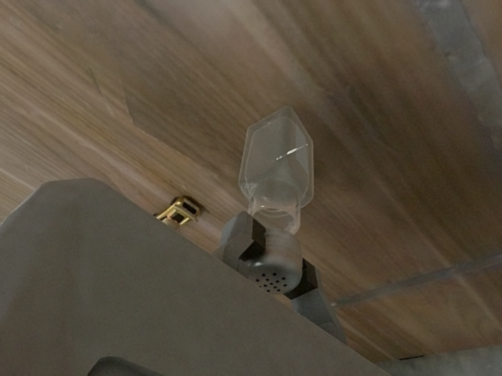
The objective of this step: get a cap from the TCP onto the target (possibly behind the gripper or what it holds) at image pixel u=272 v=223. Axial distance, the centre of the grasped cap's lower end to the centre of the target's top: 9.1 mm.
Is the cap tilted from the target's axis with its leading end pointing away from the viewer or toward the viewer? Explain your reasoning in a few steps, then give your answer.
If it were straight, the cap would be seen about 54° from end-on
It's seen about 49° from end-on
Its rear end leans 54 - 49 = 5° toward the viewer, so its leading end points away from the viewer
Answer: away

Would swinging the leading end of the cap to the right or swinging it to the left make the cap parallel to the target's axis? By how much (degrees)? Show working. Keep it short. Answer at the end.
Leading end at (271, 249)
20 mm back along its center line: (271, 279)
If it were straight, that would be at (269, 281)
The difference has a component of 2.0 px to the right
At about 1.99 px/mm, that's 2.0 / 1.99 = 1.0 mm
Its rear end leans asin(1.0 / 20) = 3° that way, so its leading end points to the left
Answer: 3° right

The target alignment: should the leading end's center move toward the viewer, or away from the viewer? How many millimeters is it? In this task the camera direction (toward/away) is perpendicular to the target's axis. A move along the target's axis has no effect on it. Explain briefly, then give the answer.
Leading end at (271, 249), target at (272, 223)
Gap along the axis ≈ 9.1 mm
Pushed straight on, it lands at (272, 236)
Its miss has a component of 12.4 px away from the viewer
Scale that way ≈ 1.13 px/mm
Offset = 12.4 / 1.13 = 11.0 mm
Answer: 11.0 mm toward
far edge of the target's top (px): (271, 240)
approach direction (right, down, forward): [0.12, -0.67, 0.74]
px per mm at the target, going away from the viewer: 1.2
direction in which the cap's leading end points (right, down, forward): [0.07, -0.60, 0.80]
